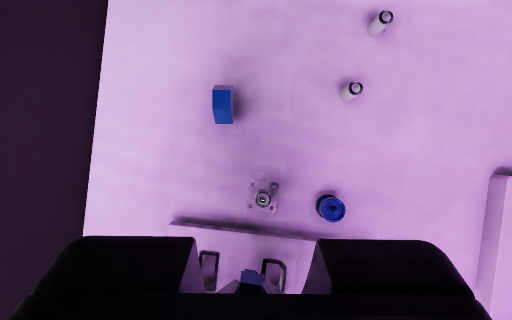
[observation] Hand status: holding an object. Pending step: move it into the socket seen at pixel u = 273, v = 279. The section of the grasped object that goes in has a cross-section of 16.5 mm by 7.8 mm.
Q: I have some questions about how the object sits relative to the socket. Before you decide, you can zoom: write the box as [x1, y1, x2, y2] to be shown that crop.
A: [180, 210, 290, 320]
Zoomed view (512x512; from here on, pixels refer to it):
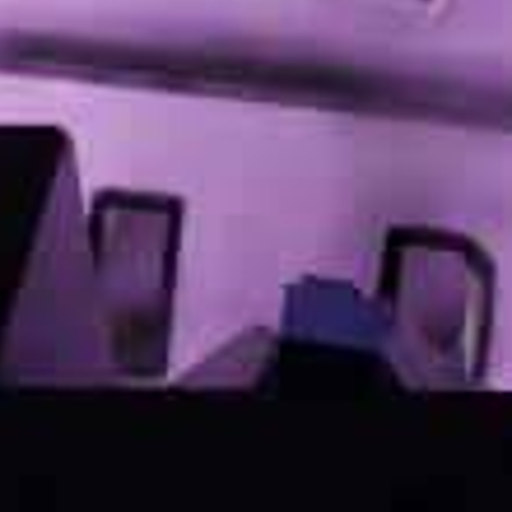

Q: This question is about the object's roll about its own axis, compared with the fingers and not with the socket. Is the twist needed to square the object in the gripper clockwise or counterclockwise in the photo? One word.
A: counterclockwise

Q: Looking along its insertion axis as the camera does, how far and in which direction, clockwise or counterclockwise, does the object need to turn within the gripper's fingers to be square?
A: It needs to turn 9.5° counterclockwise in the fingers.

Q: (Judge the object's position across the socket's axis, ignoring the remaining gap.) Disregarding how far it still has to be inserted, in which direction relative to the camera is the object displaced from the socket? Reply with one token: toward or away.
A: toward

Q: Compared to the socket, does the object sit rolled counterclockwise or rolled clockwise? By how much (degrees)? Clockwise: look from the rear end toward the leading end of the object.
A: clockwise, 3.7 deg

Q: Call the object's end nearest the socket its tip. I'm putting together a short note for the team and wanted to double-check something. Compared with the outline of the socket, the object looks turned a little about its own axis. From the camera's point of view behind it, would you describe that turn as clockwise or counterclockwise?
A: Clockwise
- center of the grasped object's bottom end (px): [323, 352]
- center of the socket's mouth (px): [435, 325]
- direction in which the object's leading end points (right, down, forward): [-0.02, 0.02, 1.00]
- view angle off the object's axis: 20.3 deg
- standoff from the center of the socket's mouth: 12 mm
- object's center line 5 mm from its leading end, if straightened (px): [322, 371]
